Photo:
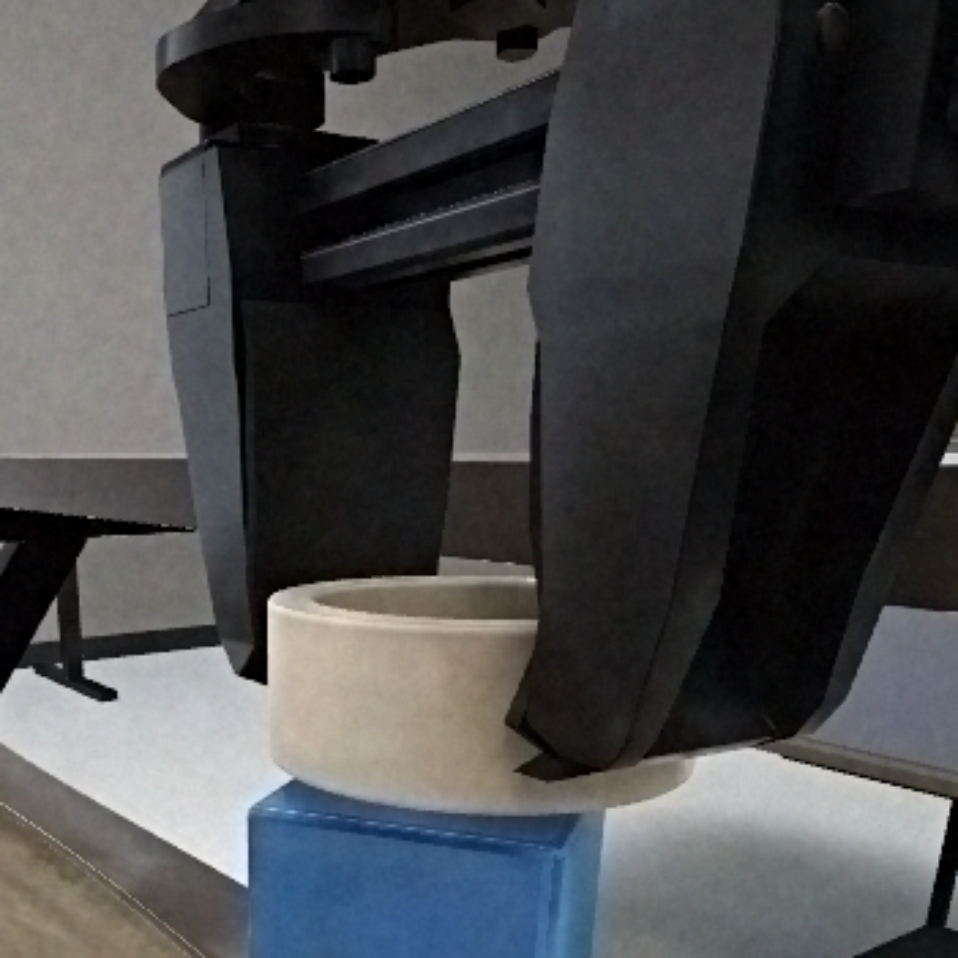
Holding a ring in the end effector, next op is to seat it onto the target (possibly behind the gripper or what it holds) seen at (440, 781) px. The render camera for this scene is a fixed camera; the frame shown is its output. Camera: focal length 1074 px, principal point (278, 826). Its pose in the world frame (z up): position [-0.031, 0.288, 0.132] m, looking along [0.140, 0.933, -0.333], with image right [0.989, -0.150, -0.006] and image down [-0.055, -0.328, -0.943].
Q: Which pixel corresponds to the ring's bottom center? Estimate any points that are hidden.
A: (474, 753)
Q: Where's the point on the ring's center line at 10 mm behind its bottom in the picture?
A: (480, 652)
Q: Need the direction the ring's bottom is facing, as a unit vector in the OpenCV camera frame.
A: [0.00, 0.95, 0.32]
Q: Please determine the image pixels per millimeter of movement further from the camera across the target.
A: 2.9
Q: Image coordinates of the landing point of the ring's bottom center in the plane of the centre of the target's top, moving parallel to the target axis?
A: (472, 781)
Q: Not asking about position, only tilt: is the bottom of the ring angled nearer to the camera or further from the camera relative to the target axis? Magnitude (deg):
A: 1° nearer
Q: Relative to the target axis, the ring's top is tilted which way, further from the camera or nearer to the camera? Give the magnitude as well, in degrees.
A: 1° further
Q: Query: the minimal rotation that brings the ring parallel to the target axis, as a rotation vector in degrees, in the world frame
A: [1, 0, 0]
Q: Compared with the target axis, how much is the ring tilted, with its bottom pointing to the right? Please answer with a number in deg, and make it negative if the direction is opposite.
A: 0
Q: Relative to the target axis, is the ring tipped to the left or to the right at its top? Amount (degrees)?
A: 0°
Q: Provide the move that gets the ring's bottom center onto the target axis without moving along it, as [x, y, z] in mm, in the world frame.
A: [-3.1, 0.8, 0.0]
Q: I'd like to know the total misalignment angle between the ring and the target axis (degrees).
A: 1
